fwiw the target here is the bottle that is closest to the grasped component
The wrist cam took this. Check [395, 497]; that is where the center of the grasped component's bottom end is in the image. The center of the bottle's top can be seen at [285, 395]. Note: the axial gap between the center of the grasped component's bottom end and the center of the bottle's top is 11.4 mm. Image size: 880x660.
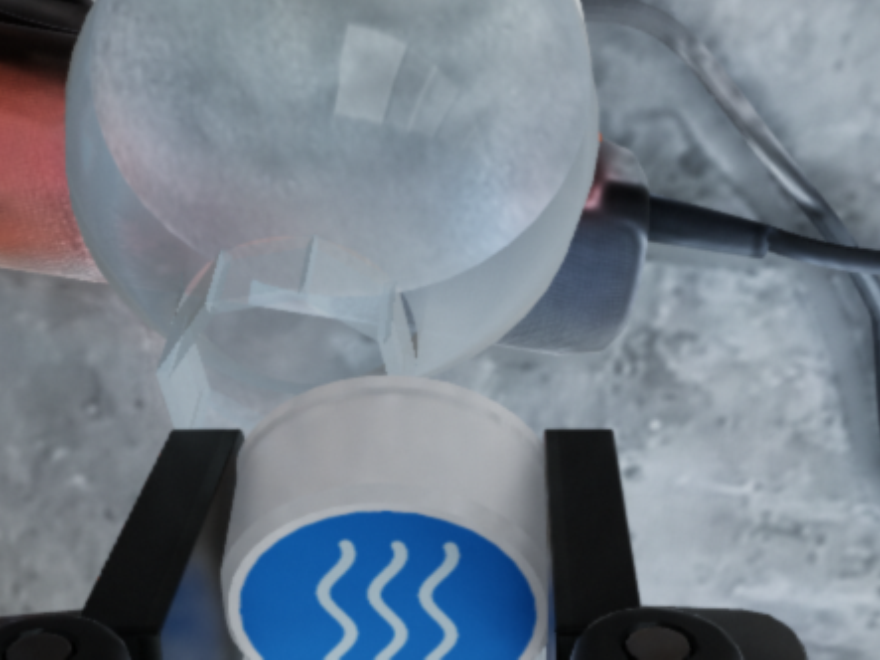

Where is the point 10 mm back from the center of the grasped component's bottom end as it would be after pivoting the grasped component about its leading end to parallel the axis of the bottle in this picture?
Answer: [389, 568]
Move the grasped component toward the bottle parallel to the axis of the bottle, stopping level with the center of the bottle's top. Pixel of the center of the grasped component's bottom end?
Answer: [401, 425]
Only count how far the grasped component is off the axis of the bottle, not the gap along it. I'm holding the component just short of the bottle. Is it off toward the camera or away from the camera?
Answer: It's off away from the camera.
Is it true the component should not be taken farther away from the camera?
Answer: Yes
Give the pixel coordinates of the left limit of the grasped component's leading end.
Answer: [230, 478]
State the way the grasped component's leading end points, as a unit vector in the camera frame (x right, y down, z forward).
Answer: [0.01, -0.54, 0.84]
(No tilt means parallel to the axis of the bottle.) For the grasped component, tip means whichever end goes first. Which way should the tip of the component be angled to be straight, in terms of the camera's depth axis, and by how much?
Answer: Away from the camera, 8°
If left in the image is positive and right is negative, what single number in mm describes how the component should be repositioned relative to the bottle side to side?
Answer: +12.2 mm
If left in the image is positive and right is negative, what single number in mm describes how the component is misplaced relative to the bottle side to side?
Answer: -12.2 mm
